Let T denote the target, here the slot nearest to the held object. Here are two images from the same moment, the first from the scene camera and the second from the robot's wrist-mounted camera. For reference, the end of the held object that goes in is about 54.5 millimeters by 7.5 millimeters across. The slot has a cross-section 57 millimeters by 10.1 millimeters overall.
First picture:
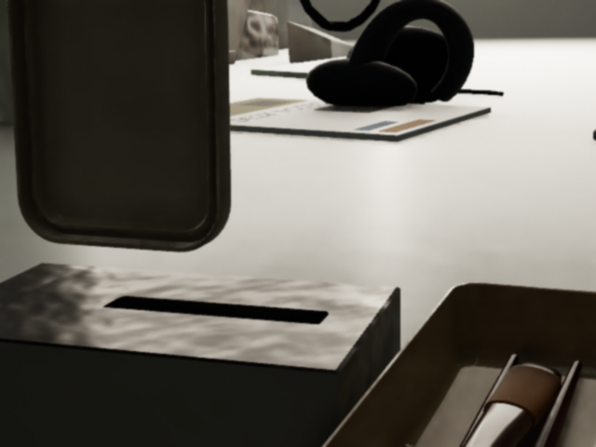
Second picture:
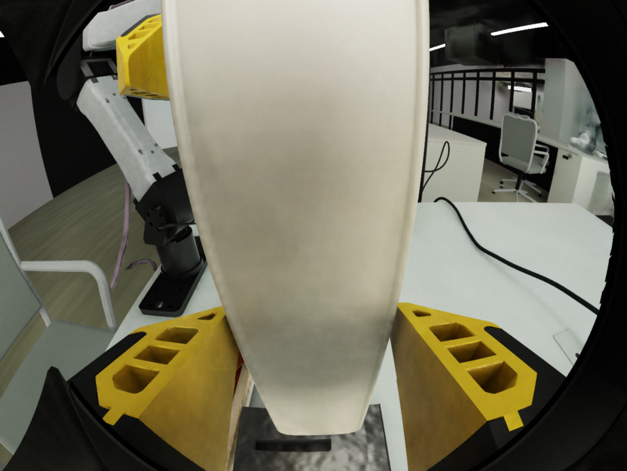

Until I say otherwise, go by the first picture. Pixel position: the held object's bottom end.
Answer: (125, 245)
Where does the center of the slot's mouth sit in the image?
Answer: (214, 309)
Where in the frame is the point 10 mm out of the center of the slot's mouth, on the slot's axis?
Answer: (213, 270)
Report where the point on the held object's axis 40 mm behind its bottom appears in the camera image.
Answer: (119, 80)
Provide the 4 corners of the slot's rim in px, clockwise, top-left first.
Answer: (102, 307), (120, 295), (331, 311), (319, 324)
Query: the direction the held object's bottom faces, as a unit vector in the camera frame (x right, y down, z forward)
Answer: [0.00, 0.98, 0.17]
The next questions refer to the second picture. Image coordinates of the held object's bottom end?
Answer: (319, 430)
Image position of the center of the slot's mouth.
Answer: (291, 445)
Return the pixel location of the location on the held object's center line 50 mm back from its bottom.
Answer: (317, 404)
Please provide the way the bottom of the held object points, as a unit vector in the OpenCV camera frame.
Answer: [0.04, 0.84, 0.54]
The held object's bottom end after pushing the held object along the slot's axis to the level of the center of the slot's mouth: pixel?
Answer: (319, 438)
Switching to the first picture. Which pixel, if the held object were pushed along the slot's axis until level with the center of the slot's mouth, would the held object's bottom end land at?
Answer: (129, 310)
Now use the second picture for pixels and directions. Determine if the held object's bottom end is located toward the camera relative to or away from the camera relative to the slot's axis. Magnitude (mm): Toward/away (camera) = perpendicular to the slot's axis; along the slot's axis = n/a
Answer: away, 2 mm
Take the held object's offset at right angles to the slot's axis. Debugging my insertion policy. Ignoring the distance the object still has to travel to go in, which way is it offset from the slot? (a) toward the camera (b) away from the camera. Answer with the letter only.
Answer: b
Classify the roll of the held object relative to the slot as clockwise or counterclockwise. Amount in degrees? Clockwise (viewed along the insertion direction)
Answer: 0°
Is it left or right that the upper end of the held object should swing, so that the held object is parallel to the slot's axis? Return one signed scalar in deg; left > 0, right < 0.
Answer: -1
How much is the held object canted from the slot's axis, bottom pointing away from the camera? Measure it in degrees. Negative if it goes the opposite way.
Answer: 3
